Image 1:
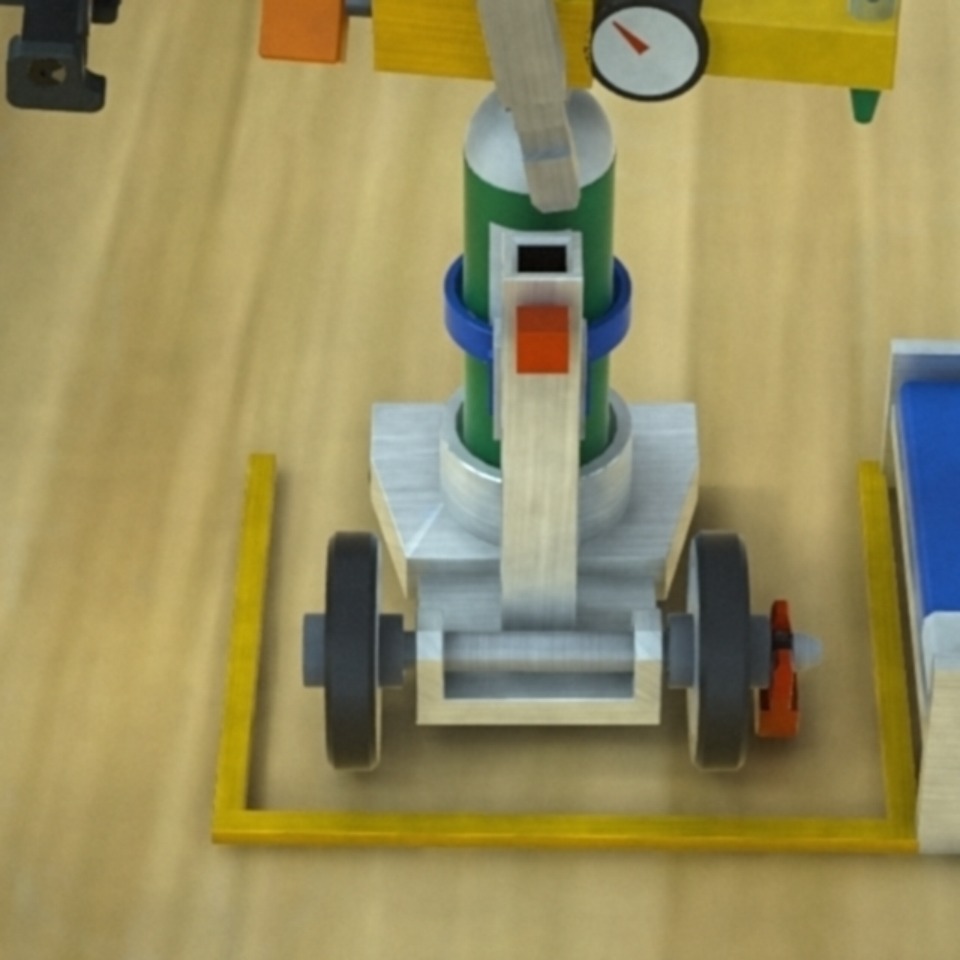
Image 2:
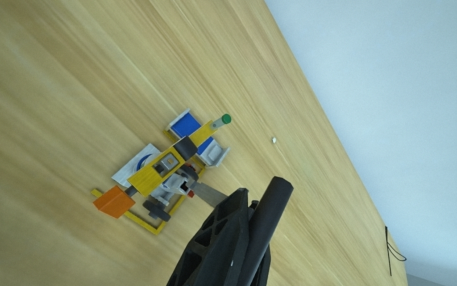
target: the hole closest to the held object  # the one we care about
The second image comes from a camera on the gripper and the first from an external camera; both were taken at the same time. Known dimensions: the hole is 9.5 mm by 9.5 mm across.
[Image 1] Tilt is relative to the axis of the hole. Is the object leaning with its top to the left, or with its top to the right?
Top to the left
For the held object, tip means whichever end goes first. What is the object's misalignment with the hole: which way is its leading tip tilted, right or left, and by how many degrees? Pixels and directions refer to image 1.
Right, 9 degrees
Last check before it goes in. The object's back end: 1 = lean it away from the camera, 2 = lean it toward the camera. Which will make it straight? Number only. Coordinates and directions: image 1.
1
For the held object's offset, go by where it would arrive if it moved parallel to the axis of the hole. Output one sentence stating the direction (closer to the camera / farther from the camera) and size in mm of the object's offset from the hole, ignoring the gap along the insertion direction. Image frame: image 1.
The object is 2.1 mm farther from the camera.
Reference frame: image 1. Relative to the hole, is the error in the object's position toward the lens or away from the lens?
Away from the lens
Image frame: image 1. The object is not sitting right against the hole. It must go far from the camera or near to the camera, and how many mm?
Near to the camera, by 2.1 mm.
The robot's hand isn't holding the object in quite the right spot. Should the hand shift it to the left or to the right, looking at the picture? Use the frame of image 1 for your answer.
It should shift it to the left.
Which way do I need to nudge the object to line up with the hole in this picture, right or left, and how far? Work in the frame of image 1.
Left, 2.9 mm
